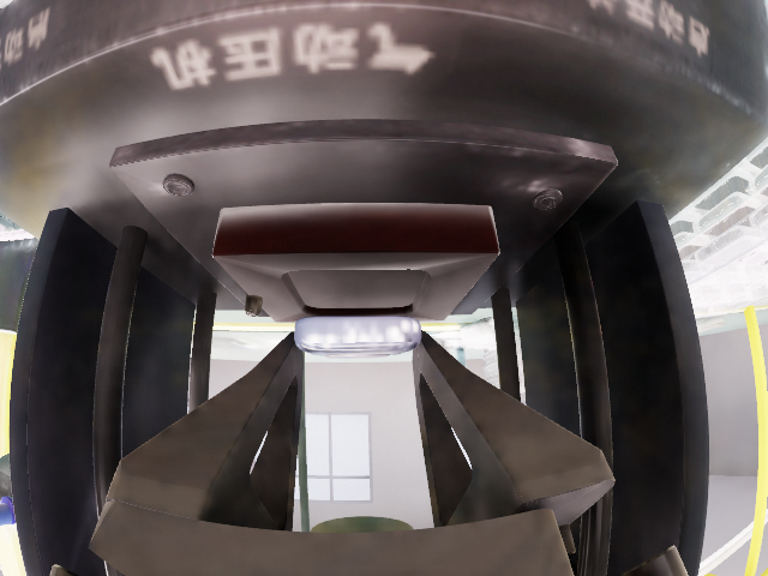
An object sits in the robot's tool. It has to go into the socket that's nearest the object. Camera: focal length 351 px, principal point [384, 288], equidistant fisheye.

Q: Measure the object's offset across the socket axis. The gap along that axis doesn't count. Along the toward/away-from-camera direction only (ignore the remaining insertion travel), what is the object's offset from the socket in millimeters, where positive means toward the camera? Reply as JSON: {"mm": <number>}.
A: {"mm": 2.3}
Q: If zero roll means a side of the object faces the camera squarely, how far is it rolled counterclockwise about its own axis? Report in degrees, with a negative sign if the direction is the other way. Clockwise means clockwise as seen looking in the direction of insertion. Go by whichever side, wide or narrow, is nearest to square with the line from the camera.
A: -2
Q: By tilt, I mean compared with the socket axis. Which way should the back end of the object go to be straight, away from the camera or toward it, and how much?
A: Toward the camera, 6 degrees.
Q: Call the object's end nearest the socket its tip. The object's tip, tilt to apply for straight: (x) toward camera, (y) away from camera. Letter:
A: y
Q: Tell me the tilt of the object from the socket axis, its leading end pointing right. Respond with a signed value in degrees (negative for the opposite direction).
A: 0
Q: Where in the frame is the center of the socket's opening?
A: [357, 297]
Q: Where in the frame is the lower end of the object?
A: [356, 324]
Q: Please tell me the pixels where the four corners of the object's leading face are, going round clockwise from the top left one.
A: [291, 314], [425, 314], [401, 330], [307, 331]
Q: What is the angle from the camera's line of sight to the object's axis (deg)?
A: 83 deg
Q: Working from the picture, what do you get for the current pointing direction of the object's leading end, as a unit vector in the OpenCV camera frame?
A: [-0.02, -0.97, 0.22]
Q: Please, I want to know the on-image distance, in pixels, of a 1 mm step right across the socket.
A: 2.8
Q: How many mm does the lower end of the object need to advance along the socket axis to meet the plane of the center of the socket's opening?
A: 10.5 mm
